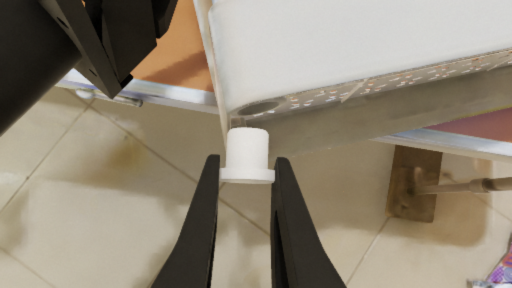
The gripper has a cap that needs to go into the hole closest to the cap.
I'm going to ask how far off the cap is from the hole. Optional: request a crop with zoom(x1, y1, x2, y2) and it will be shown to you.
zoom(180, 80, 300, 200)
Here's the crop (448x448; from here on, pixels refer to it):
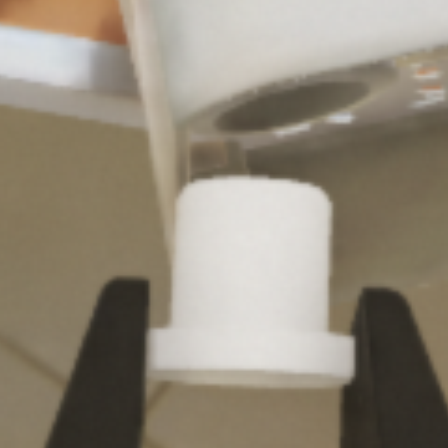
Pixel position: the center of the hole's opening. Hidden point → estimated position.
[291, 106]
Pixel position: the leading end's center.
[254, 191]
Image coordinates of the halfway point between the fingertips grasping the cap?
[251, 313]
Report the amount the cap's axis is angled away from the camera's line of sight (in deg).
79 degrees
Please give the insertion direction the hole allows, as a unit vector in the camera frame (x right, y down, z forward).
[-0.22, -0.97, 0.13]
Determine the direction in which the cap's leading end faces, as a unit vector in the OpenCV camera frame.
[0.04, -0.99, 0.15]
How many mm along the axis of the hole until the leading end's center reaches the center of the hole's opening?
6.5 mm
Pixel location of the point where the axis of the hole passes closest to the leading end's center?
[308, 179]
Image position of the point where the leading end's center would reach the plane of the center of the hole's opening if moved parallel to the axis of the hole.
[237, 117]
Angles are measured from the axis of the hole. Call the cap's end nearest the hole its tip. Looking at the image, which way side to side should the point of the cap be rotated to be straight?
Left
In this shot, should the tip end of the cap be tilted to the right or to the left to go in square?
It should be tilted to the left.
